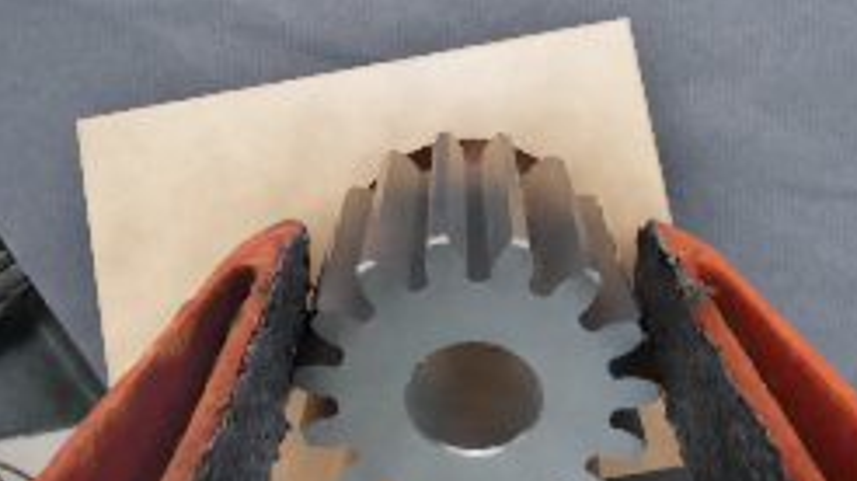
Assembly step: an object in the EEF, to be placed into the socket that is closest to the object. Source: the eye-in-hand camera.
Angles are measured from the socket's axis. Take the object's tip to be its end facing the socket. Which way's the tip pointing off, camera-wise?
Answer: Toward the camera.
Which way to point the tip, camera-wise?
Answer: Away from the camera.
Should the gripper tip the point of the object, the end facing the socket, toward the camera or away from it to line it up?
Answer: Away from it
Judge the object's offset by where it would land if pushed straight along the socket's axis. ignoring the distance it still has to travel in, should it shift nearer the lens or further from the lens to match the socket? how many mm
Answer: further from the lens, 6 mm
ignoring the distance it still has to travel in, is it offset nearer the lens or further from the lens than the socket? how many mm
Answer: nearer the lens, 6 mm
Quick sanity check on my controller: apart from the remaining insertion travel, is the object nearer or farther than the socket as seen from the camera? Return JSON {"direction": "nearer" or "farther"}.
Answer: {"direction": "nearer"}
